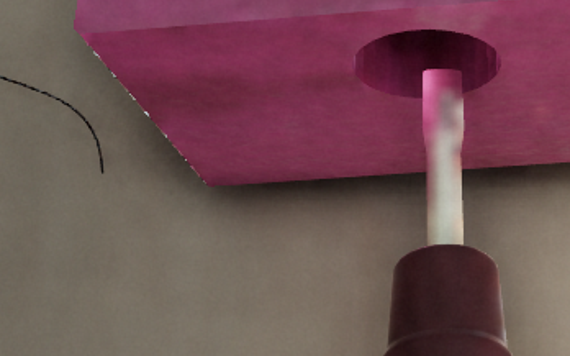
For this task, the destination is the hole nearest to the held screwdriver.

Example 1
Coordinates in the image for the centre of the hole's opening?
[426, 65]
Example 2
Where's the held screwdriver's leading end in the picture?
[442, 71]
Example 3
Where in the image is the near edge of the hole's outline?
[425, 29]
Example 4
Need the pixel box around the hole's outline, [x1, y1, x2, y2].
[351, 29, 501, 98]
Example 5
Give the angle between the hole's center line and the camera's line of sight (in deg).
63
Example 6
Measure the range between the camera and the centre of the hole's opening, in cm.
11.1 cm
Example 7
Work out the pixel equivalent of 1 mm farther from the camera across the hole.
4.6
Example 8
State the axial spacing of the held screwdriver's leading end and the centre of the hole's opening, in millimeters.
1
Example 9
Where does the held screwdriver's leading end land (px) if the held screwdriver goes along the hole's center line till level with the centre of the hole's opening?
[442, 66]
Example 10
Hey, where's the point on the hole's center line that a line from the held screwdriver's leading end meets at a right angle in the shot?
[426, 70]
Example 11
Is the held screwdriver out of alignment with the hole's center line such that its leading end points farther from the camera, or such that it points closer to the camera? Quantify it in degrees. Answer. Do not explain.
12 deg farther
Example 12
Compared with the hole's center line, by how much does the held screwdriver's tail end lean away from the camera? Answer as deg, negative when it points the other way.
-12
